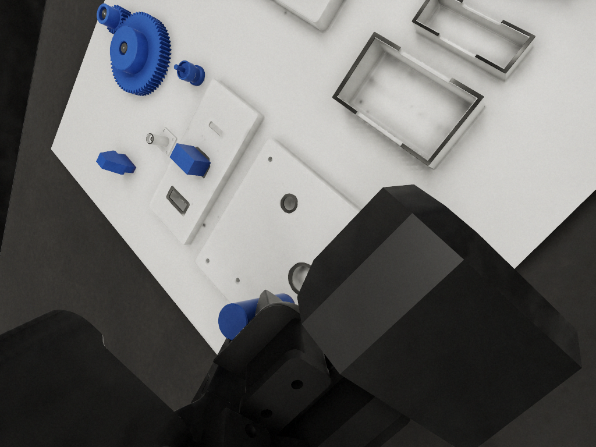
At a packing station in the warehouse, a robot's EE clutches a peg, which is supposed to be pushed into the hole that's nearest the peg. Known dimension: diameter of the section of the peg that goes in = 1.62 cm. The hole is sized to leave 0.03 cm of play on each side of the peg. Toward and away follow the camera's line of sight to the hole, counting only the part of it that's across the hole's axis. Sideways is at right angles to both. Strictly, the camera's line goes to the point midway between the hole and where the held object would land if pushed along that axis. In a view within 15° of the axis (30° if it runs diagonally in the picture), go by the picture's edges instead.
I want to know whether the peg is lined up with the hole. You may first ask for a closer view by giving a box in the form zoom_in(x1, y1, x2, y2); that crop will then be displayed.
zoom_in(200, 230, 370, 400)
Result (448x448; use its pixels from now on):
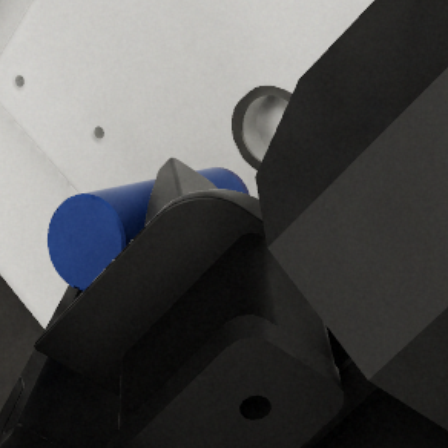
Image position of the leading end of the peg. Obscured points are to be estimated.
(218, 204)
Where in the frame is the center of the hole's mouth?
(271, 130)
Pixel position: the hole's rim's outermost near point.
(300, 117)
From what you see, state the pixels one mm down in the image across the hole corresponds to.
4.2
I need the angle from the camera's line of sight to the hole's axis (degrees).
30°
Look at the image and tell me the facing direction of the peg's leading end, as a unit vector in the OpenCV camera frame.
[0.43, 0.08, 0.90]
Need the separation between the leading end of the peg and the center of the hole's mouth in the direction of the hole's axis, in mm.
26 mm
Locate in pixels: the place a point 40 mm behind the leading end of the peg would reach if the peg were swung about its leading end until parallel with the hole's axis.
(103, 262)
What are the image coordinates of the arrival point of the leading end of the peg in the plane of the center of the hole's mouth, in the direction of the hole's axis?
(275, 176)
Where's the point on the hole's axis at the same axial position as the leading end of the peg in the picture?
(215, 153)
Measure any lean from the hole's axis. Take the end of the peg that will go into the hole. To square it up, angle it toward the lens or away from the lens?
Toward the lens
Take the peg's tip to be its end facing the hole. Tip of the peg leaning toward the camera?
No
